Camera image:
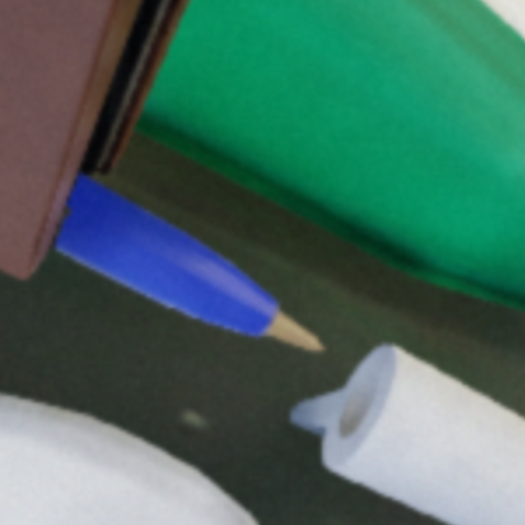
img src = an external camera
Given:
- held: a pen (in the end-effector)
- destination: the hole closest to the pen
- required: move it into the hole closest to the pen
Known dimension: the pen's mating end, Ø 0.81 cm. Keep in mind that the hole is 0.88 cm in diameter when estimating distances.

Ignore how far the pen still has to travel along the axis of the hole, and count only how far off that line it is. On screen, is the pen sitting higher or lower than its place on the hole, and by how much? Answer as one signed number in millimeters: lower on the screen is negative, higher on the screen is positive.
+4.1 mm

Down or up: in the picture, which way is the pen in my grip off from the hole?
up
